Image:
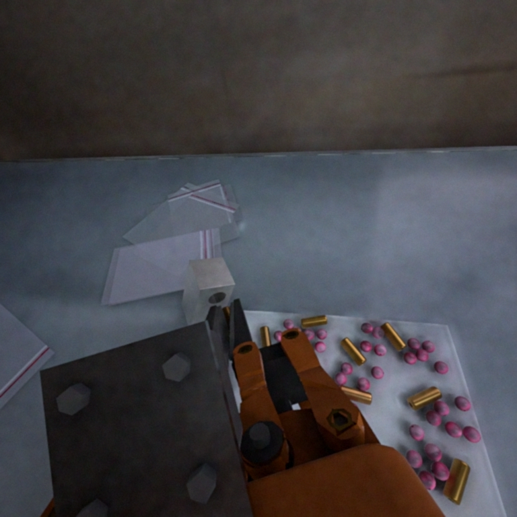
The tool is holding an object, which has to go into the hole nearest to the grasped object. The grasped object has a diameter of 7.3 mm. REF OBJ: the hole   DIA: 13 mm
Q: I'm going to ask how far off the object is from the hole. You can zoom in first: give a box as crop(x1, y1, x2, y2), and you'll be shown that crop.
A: crop(170, 270, 270, 370)
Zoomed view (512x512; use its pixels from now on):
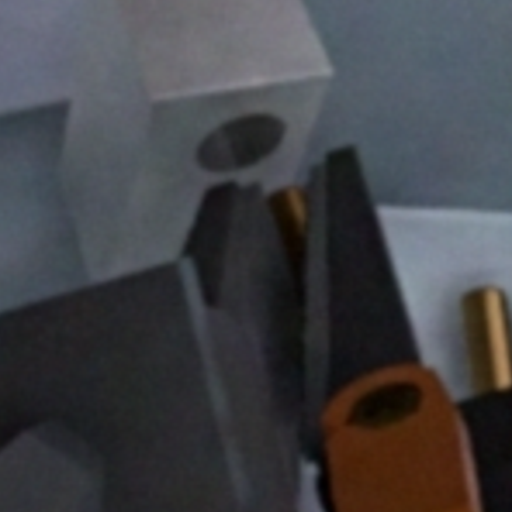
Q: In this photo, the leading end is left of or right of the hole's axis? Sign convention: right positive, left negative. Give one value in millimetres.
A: 2.3
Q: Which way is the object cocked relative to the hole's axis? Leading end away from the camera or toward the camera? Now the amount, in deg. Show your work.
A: If it were straight, the object would be seen about 61° from end-on
It's seen about 61° from end-on
Its tail end leans 61 - 61 = 0°
Answer: 0°
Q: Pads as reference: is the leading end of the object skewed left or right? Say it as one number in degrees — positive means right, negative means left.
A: -9
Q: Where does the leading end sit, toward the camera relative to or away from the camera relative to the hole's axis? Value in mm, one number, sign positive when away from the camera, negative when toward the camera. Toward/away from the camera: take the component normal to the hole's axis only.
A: 8.0
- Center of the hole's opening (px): (241,143)
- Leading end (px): (281,198)
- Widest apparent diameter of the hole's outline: 96 px
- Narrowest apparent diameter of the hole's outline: 50 px
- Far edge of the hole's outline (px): (250,166)
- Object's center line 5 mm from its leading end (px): (293,227)
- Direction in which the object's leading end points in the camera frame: [-0.40, -0.71, 0.58]
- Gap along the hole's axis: 6.0 mm
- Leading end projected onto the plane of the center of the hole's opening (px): (267,164)
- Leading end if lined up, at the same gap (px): (255,178)
